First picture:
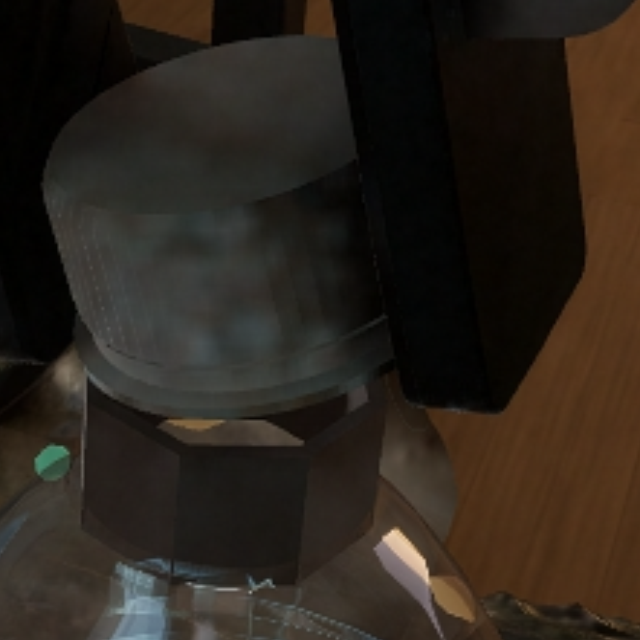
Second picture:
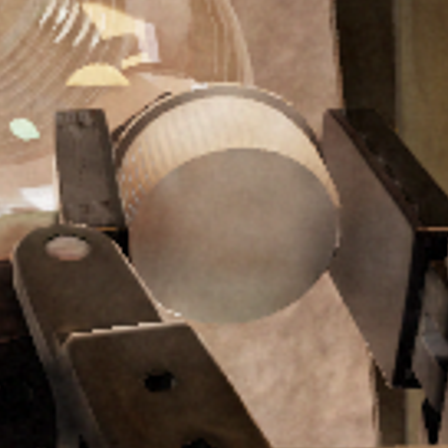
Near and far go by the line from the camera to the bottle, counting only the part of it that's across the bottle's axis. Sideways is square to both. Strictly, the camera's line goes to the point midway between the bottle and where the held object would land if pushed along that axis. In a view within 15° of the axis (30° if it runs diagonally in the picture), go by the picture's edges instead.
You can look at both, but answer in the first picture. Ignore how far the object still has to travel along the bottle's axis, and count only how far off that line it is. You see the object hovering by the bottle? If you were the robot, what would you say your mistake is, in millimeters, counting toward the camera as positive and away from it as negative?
+1 mm
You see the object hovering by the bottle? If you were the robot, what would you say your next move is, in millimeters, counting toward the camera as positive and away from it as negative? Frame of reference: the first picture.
-1 mm
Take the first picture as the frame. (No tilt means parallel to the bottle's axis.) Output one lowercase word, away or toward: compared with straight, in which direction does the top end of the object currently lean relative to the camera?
toward
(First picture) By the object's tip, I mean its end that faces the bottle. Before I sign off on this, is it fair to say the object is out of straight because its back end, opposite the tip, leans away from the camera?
No
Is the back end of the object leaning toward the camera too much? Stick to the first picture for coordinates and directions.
Yes
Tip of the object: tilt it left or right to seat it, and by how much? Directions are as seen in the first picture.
Left by 17°
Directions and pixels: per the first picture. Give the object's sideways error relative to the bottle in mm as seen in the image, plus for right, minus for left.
+3 mm
